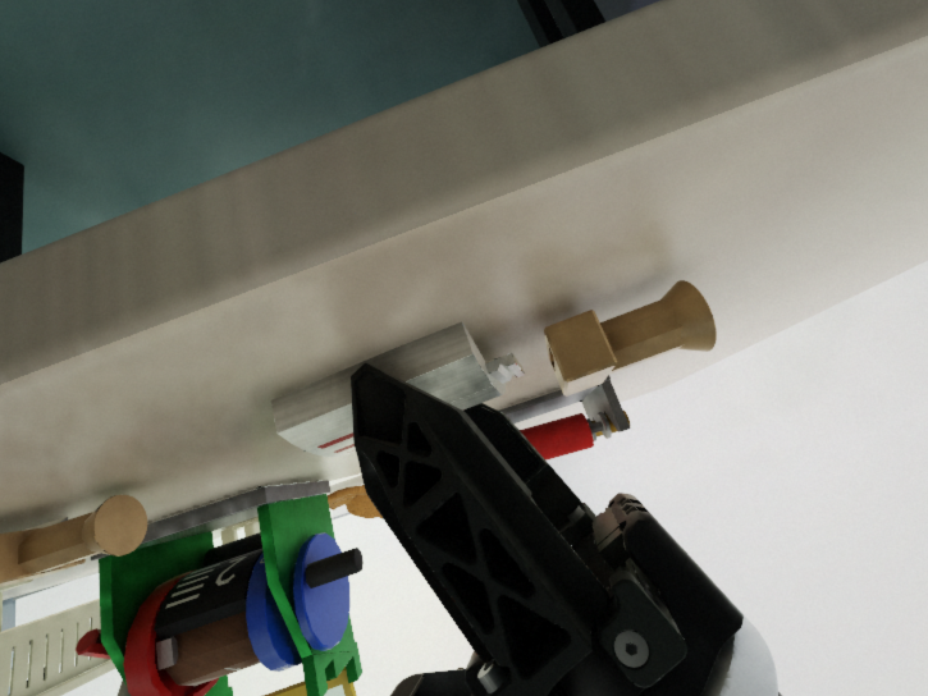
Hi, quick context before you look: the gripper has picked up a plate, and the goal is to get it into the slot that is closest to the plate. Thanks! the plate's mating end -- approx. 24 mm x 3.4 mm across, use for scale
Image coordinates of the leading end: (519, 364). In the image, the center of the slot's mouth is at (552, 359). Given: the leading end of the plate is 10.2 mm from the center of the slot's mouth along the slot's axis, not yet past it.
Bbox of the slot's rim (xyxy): [548, 344, 554, 371]
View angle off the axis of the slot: 87.2 degrees
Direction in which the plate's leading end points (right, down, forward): [0.92, -0.37, -0.13]
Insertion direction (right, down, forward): [0.93, -0.34, -0.11]
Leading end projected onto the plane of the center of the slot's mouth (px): (549, 353)
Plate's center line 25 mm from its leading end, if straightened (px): (446, 390)

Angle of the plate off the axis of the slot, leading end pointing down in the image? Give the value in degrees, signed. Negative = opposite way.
-1.5

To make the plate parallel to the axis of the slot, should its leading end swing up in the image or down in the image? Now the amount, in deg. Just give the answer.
1.5 degrees down

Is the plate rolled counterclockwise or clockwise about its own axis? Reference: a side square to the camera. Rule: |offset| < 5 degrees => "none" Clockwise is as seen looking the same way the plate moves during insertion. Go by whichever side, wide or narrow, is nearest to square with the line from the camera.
Counterclockwise
